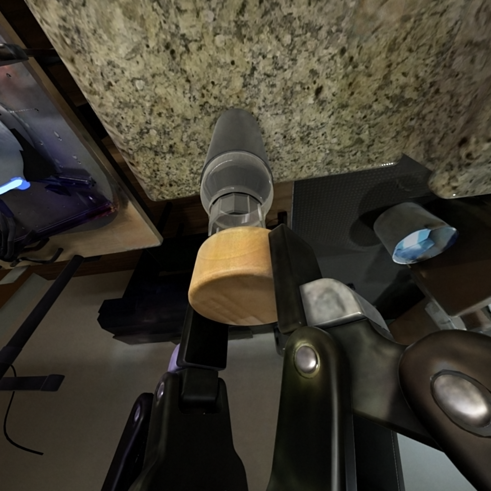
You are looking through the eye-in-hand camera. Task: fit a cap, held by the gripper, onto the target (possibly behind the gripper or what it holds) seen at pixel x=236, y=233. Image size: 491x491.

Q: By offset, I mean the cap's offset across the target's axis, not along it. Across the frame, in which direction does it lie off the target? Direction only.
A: right
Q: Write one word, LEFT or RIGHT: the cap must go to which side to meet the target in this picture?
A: LEFT
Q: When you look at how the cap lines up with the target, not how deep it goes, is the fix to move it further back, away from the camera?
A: Yes
